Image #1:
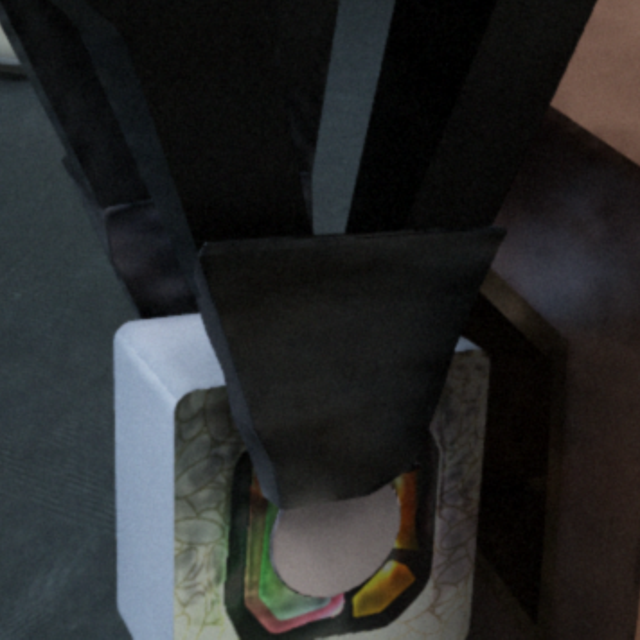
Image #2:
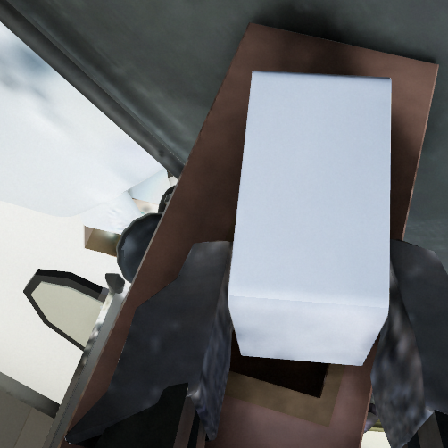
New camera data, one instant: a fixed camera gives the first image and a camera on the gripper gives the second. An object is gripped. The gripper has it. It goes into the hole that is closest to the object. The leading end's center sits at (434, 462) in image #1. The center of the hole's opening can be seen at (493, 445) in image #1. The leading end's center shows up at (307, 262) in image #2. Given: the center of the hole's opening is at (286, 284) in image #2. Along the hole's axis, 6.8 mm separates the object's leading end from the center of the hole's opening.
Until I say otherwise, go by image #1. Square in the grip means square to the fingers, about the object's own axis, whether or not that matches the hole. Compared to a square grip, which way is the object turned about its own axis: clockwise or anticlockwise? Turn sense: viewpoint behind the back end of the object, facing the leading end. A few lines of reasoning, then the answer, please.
Across its leading end, its midline runs from (425, 597) to (443, 317)
Square in the fingers, that would run from (428, 600) to (440, 315)
So it's rolled about 3° clockwise
Answer: clockwise
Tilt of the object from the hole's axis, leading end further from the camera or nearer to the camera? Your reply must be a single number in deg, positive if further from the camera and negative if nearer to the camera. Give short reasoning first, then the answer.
If it were straight, the object would be seen about 70° from end-on
It's seen about 62° from end-on
Its back end leans 70 - 62 = 8° nearer to the camera, so its leading end points further from the camera
Answer: 8
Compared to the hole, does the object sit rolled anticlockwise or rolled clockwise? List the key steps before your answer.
Across its leading end, its midline runs from (425, 597) to (443, 317)
Matched to the hole, that would run from (411, 580) to (459, 330)
So it's rolled about 11° anticlockwise
Answer: anticlockwise
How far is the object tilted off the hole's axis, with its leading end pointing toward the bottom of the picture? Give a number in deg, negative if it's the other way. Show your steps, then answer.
Leading end at (434, 462)
30 mm back along its center line: (203, 507)
If it were straight, that would be at (202, 541)
The difference has a component of 31.0 px toward the top of the picture
At about 8.84 px/mm, that's 31.0 / 8.84 = 3.5 mm
Its back end leans asin(3.5 / 30) = 7° that way, so its leading end points toward the bottom of the picture
Answer: 7
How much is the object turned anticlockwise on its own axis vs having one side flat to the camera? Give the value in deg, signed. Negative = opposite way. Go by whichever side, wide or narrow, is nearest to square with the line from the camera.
-30
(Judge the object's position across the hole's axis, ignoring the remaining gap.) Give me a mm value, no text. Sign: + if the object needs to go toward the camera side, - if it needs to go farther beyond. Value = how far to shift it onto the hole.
3.8
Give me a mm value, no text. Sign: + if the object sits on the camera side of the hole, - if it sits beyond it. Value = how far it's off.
-3.8
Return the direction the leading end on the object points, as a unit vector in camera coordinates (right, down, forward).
[0.87, -0.09, 0.49]
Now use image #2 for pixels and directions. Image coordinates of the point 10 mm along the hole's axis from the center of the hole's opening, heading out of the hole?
(290, 260)
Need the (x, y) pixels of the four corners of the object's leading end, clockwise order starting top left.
(260, 170), (366, 177), (361, 367), (241, 357)
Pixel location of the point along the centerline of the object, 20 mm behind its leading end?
(310, 222)
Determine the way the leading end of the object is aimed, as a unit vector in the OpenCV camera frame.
[0.05, 0.43, 0.90]
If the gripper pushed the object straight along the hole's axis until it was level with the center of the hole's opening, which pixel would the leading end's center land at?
(304, 278)
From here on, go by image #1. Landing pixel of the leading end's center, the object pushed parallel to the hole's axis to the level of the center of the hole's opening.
(481, 446)
